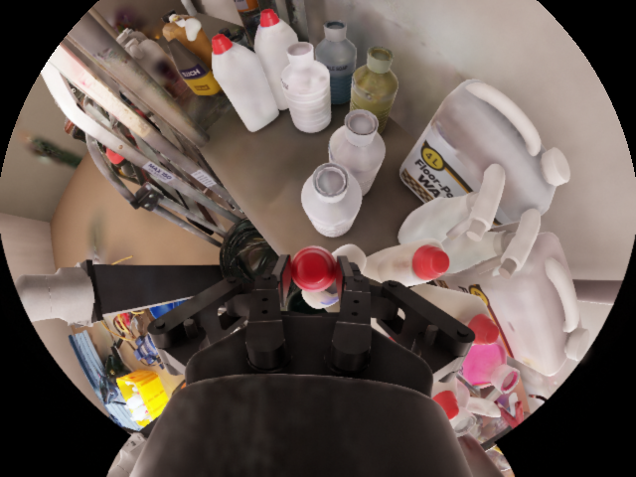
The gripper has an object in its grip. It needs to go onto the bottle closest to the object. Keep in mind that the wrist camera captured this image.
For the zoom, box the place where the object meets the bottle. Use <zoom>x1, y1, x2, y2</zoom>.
<zoom>260, 220, 360, 320</zoom>
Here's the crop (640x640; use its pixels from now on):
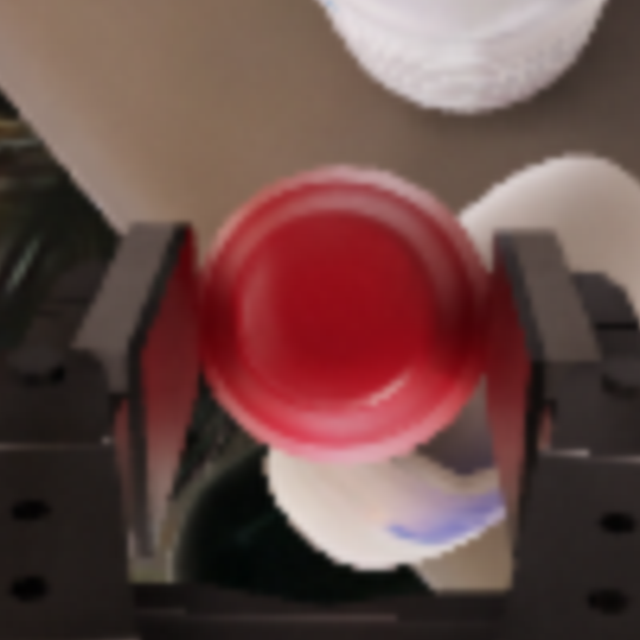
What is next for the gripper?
Swing the object's tail end 4° left and 3° down in the image, pivoting on its leading end. Shift the object 14 mm right and 12 mm down in the image. Then push it straight on.
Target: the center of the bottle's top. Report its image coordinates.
(469, 396)
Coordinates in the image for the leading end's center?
(343, 315)
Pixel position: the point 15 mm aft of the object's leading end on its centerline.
(338, 313)
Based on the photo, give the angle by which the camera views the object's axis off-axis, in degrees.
2°
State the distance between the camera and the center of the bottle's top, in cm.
19.5 cm
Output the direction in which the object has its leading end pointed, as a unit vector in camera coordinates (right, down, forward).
[0.01, 0.15, 0.99]
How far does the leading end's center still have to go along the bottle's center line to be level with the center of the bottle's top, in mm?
Unclear when looking along the axis: probably 15 to 36 mm. A side view would settle it.
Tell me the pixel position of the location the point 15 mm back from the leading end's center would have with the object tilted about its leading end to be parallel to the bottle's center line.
(329, 321)
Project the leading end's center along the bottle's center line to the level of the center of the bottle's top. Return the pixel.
(362, 308)
